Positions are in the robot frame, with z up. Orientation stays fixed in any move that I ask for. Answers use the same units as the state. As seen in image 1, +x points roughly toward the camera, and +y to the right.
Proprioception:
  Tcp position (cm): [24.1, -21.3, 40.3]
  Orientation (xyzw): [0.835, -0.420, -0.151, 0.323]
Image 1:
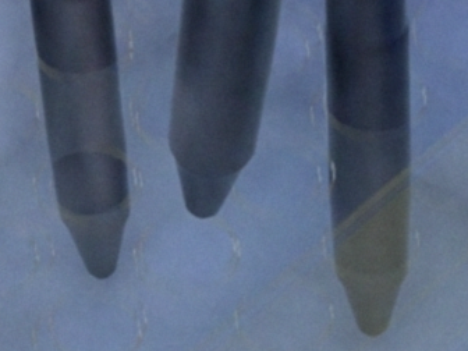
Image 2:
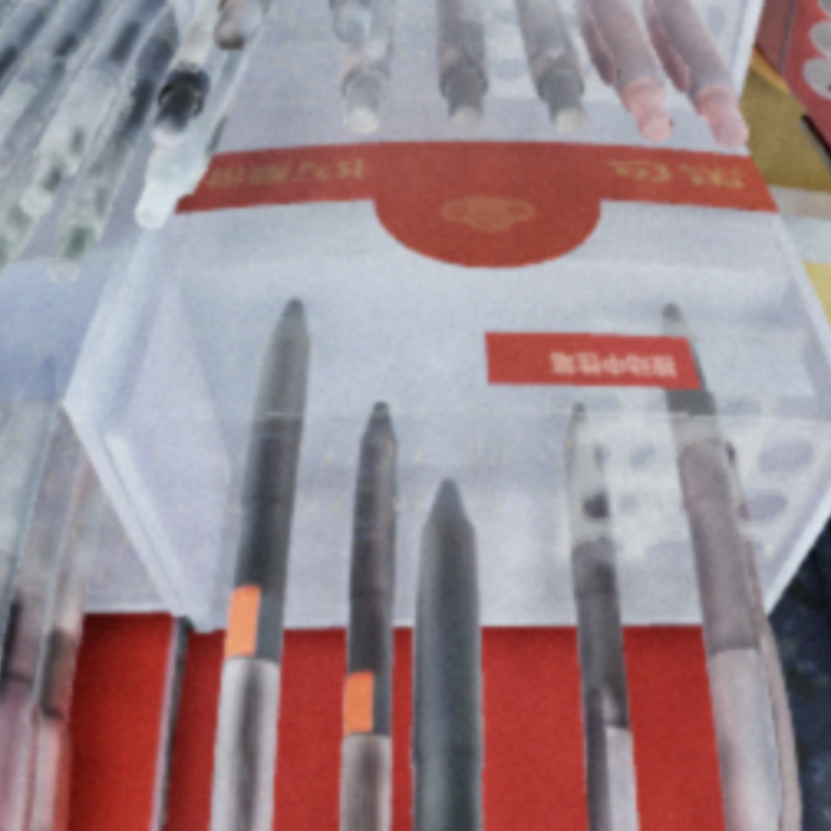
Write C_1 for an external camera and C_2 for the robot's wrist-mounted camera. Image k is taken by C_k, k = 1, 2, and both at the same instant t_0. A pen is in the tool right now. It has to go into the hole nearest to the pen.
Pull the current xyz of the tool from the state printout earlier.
[24.1, -21.3, 40.3]
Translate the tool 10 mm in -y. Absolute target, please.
[24.1, -22.3, 40.3]
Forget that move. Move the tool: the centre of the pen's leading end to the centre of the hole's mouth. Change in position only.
[-0.2, -0.2, -0.9]
